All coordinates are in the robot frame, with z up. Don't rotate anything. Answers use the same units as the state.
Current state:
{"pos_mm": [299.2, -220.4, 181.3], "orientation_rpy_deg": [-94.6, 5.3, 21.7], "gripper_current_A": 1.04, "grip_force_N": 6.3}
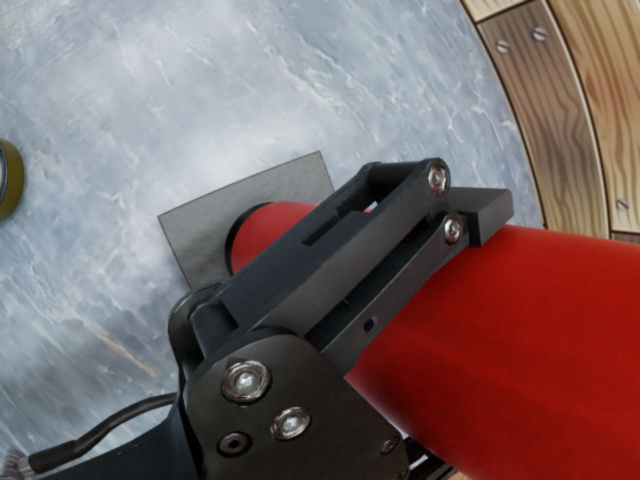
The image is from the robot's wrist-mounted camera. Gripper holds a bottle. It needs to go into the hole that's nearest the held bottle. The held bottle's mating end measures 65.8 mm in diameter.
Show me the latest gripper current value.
1.04 A
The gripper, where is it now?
[299.2, -220.4, 181.3]
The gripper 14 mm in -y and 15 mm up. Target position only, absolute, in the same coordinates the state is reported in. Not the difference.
[299.2, -234.4, 196.3]
